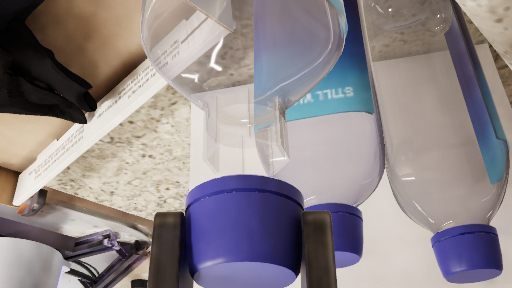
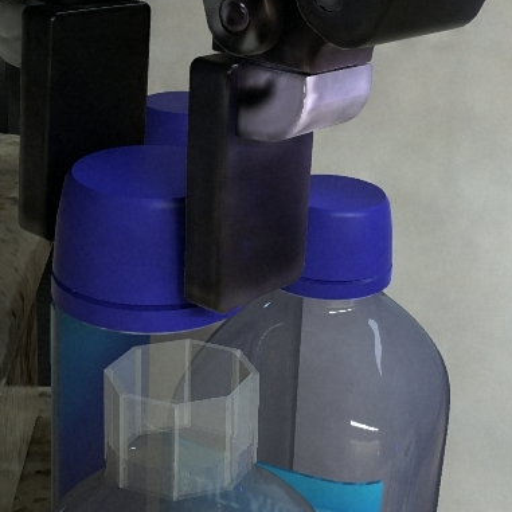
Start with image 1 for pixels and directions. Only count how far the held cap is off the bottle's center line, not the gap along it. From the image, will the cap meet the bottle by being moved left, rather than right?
No
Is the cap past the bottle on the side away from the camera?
No
